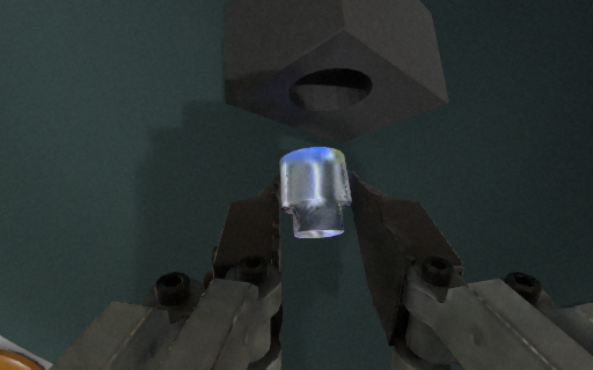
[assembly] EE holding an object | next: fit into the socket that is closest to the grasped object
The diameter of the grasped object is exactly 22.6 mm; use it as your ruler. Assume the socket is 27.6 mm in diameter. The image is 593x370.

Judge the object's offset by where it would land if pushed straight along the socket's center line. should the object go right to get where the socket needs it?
yes
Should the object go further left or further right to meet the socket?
right
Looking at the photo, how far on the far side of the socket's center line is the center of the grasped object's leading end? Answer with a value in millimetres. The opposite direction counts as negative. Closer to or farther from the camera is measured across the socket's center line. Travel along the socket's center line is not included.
8
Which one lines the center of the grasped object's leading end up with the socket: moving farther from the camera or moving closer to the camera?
closer
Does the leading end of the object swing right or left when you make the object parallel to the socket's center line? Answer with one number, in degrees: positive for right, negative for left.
1
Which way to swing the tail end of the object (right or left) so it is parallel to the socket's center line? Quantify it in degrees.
left, 1°
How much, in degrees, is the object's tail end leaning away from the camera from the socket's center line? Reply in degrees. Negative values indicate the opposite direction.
-3
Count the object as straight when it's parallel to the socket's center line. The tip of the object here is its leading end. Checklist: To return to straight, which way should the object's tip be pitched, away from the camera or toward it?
The tip should be pitched 3° toward the camera.
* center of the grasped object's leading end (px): (311, 157)
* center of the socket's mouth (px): (330, 92)
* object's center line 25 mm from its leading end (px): (319, 230)
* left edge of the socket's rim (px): (288, 96)
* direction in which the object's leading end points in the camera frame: [-0.08, -0.95, 0.31]
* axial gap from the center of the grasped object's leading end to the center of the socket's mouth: 19 mm
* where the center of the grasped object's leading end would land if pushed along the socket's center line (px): (307, 105)
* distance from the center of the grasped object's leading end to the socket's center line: 11 mm
